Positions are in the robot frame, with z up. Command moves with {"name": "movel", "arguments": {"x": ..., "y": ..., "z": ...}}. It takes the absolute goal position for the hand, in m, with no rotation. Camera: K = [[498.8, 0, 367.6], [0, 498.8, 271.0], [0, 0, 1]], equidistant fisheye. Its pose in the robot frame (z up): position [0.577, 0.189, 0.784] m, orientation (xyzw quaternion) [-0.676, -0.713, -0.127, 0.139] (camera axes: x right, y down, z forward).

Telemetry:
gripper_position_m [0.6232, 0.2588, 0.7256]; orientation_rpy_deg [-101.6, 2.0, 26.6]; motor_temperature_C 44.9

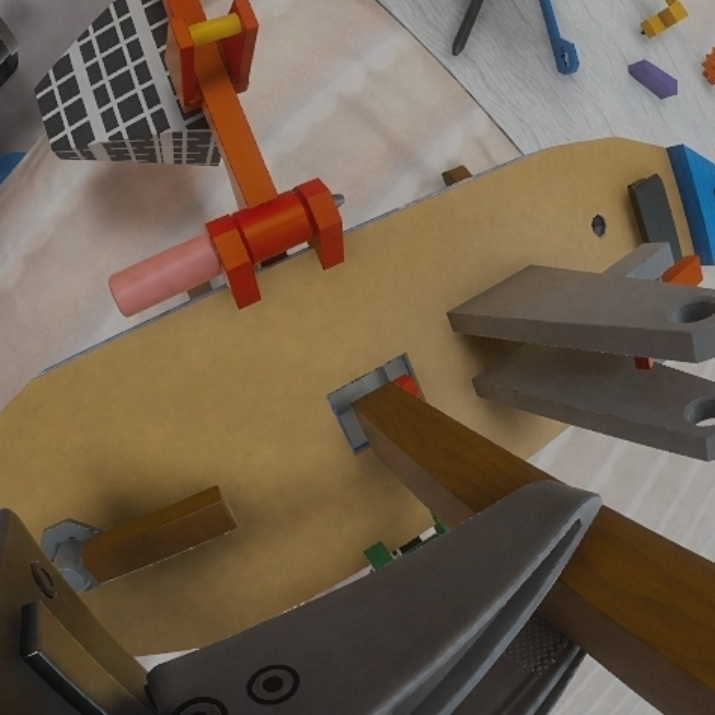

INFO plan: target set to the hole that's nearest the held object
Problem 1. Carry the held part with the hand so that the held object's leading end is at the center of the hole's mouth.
{"name": "movel", "arguments": {"x": 0.6208, "y": 0.2567, "z": 0.7229}}

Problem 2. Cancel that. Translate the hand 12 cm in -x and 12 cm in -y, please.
{"name": "movel", "arguments": {"x": 0.5032, "y": 0.1388, "z": 0.7256}}

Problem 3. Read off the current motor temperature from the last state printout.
44.9 C
